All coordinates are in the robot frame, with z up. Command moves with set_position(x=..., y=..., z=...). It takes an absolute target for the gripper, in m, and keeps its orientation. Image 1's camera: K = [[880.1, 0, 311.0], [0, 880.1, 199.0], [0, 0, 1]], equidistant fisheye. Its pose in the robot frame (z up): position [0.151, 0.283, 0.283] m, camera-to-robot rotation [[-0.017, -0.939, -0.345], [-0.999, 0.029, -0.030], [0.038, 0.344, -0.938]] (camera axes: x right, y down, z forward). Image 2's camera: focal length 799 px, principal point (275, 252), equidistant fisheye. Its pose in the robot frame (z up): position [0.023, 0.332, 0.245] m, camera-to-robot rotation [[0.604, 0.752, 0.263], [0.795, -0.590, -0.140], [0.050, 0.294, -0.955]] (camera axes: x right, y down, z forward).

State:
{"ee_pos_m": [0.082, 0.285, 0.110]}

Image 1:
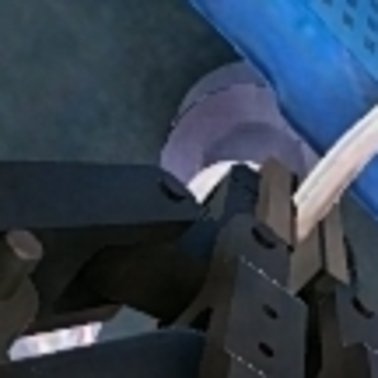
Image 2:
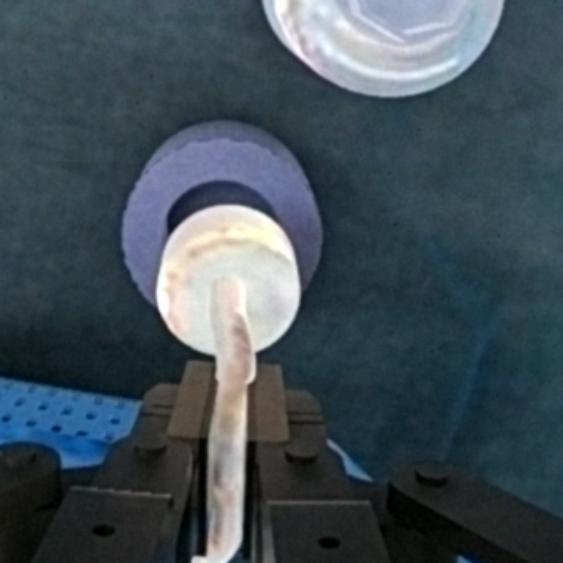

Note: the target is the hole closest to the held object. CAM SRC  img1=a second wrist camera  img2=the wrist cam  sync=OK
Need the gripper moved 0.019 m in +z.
set_position(x=0.082, y=0.285, z=0.129)

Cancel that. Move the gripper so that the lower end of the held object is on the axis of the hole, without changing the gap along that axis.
set_position(x=0.083, y=0.281, z=0.110)
